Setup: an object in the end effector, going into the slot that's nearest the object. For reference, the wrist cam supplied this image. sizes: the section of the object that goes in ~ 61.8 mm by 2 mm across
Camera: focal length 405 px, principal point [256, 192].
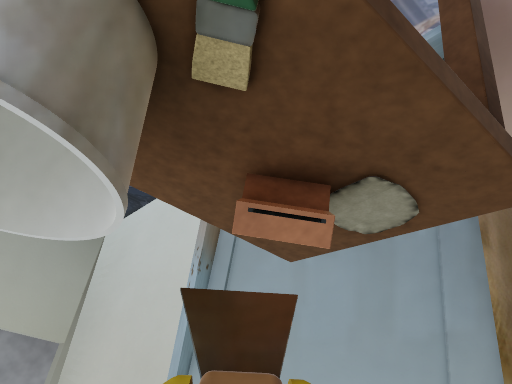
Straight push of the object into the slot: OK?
No. Tilt the object's rear end 6° left, pivoting on its leading end. Roll it 4° clockwise, as seen from its rear end. Move the object 27.0 mm right and 27.1 mm up in the image. Then push it straight in.
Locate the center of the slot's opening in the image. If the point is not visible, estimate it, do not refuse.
[286, 215]
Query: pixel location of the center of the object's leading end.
[239, 292]
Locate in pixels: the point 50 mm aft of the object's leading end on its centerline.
[239, 328]
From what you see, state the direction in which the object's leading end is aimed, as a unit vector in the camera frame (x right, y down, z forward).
[-0.04, -0.04, 1.00]
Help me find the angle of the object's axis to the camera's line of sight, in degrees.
16°
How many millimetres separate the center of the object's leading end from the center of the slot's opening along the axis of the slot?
Unclear when looking along the axis: roughly 127 to 165 mm. A look from the side would help.
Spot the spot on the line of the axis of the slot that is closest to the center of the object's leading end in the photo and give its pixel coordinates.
[291, 241]
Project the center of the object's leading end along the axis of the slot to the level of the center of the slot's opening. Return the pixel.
[257, 244]
